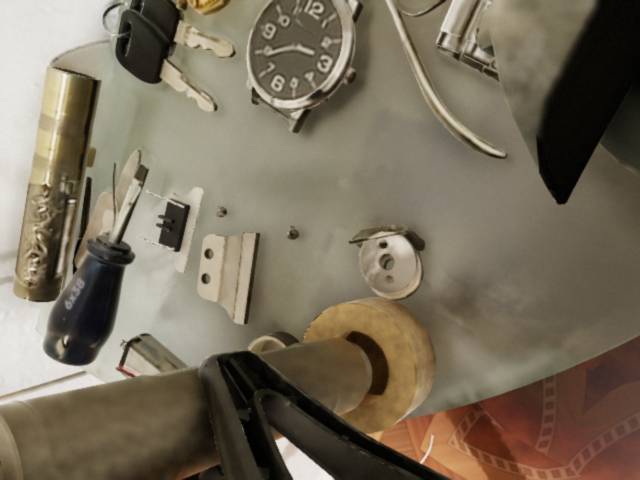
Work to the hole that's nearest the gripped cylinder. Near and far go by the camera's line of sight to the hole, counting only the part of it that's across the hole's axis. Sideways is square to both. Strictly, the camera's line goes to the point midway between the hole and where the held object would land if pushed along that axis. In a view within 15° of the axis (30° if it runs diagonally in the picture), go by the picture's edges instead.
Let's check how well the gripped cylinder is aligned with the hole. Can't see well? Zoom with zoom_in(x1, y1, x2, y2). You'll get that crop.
zoom_in(140, 150, 470, 480)
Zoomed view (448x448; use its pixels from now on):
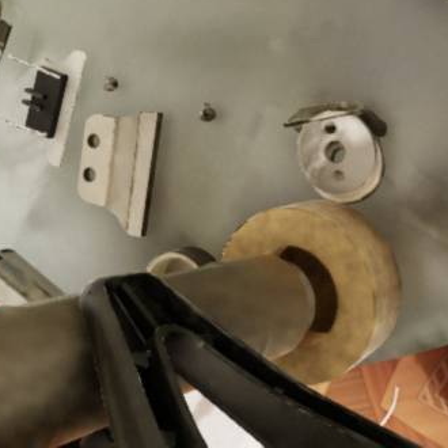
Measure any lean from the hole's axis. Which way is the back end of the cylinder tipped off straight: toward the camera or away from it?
The back end is tipped away from the camera.
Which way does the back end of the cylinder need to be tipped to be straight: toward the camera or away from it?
The back end needs to be tipped toward the camera.
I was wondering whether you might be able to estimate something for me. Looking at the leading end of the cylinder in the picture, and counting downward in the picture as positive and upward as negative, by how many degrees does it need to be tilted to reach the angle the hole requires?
-4°
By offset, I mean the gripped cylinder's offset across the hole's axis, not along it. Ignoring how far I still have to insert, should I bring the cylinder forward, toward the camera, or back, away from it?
I should bring it forward.
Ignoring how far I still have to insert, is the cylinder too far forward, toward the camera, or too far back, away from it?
It's too far back.
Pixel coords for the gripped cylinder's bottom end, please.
x=281, y=299
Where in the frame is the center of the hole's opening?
x=290, y=296
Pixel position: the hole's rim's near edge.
x=331, y=277
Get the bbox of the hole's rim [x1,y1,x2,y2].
[246, 245, 337, 347]
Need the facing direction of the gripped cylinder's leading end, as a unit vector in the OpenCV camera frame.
[0.59, 0.02, 0.81]
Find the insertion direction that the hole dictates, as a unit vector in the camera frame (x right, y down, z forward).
[0.51, -0.01, 0.86]
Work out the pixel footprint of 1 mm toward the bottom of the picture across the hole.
4.4
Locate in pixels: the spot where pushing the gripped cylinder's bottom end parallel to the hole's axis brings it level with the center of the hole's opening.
x=283, y=298
